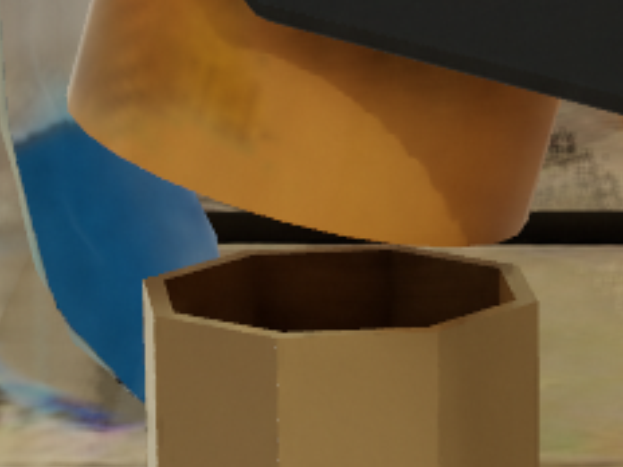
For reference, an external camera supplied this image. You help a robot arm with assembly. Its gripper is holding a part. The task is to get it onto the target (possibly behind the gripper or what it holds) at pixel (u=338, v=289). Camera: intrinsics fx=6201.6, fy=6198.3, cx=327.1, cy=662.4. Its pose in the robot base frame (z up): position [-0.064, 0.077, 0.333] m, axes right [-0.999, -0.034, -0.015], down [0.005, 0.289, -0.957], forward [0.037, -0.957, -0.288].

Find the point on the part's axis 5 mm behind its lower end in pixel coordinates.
(315, 91)
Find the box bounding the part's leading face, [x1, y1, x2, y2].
[66, 71, 527, 248]
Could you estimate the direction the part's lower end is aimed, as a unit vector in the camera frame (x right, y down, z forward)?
[-0.26, 0.90, 0.34]
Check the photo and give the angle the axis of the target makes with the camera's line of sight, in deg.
77°
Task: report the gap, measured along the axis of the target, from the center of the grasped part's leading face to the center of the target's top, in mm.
7.6 mm
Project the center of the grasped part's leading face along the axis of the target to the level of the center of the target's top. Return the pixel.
(299, 263)
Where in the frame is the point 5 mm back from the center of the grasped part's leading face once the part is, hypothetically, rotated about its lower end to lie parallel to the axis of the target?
(296, 88)
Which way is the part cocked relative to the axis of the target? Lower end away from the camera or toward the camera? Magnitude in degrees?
away, 4°
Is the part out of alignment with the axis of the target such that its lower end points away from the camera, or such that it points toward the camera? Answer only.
away
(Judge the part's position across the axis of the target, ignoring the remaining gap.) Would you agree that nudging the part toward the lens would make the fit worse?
No
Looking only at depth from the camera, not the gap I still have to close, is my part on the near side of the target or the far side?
It's on the far side.
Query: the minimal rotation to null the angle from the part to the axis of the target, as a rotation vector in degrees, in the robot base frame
[3, 16, 0]
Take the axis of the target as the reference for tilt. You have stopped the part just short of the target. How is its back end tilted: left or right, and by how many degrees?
Right, 16°
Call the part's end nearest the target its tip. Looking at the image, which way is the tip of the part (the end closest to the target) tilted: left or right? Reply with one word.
left
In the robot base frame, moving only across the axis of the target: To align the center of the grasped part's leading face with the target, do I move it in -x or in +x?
-x
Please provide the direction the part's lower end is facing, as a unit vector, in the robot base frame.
[0.28, -0.05, -0.96]
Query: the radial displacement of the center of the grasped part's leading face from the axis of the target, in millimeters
8.8 mm
